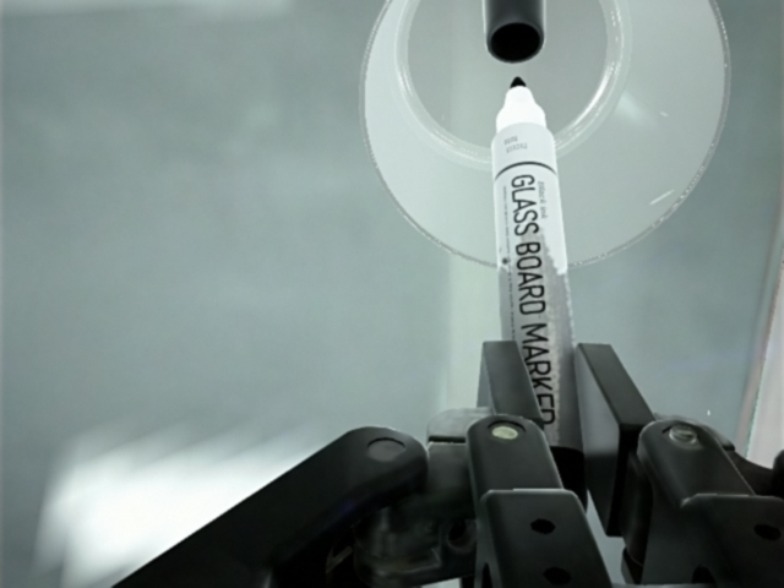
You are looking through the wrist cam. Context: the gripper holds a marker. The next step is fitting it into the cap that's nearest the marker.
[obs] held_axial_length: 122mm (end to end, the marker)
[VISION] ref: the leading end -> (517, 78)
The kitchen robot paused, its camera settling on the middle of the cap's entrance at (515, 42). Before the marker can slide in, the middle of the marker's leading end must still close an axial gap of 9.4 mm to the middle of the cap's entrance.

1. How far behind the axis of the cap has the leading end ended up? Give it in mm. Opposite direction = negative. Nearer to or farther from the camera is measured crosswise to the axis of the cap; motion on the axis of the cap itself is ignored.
4.1
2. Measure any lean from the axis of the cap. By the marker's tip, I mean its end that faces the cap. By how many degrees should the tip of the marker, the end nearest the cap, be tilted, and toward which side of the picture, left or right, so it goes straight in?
2° to the right
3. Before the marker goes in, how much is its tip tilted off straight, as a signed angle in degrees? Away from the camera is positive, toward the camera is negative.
+2°
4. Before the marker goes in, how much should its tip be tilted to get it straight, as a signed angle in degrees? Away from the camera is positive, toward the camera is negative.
-2°
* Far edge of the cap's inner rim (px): (515, 60)
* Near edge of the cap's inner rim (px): (514, 22)
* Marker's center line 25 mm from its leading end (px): (522, 146)
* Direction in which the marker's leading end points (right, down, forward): [0.03, -0.84, 0.55]
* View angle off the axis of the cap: 43°
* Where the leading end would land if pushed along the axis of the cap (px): (516, 53)
